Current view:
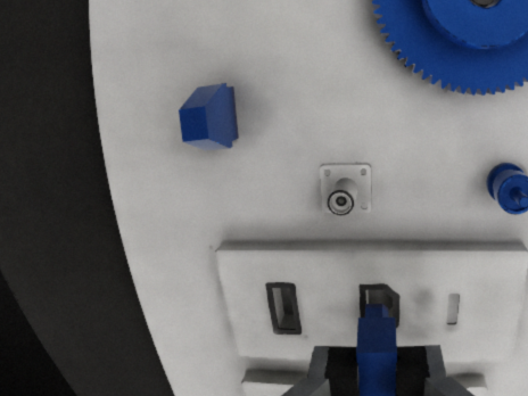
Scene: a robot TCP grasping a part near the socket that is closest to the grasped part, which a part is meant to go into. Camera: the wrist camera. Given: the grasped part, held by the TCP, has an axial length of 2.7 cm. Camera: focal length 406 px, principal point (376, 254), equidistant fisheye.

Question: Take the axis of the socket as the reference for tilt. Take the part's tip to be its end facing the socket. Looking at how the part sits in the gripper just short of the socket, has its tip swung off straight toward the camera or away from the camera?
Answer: Its tip has swung 4.0° toward the camera.

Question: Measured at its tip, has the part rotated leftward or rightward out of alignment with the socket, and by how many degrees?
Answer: Leftward, 2.6°

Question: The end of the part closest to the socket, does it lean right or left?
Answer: It leans left.

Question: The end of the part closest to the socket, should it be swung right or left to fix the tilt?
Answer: It should be swung right.
